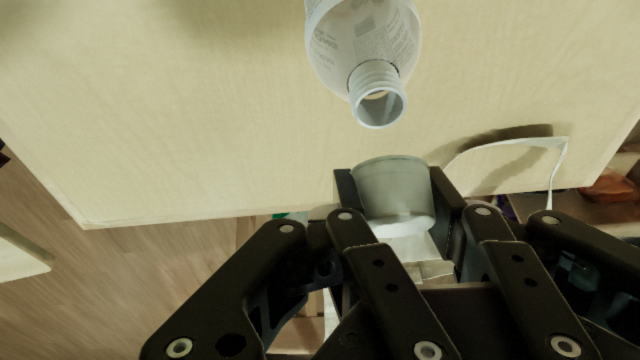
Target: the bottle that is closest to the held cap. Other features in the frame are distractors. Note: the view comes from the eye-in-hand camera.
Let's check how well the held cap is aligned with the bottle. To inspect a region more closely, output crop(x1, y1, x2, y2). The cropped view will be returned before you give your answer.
crop(290, 30, 520, 260)
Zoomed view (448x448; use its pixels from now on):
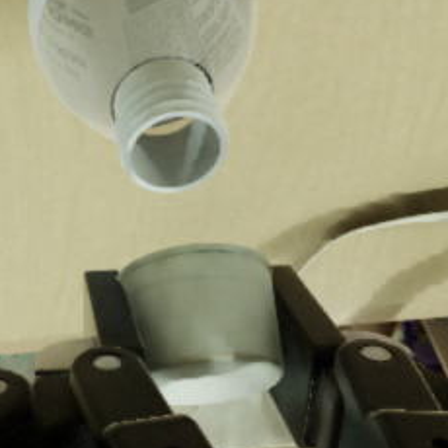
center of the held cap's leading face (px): (191, 277)
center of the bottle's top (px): (175, 153)
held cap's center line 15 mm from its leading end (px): (199, 345)
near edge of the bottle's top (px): (165, 112)
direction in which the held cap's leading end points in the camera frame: [-0.04, -0.91, 0.40]
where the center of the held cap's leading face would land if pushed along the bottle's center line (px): (163, 156)
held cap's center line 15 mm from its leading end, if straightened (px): (205, 334)
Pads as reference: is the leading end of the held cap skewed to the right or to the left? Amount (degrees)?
0°
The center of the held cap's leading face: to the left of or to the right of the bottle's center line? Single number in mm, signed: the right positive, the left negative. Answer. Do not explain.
-3.0
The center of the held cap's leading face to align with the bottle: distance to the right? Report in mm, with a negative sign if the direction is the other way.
3.0
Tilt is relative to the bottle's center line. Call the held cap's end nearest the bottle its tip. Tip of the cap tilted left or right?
Right
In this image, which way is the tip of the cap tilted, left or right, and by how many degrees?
Right, 6 degrees
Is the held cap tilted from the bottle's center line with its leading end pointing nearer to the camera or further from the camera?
nearer
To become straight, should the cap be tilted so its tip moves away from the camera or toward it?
It should be tilted so its tip moves away from the camera.
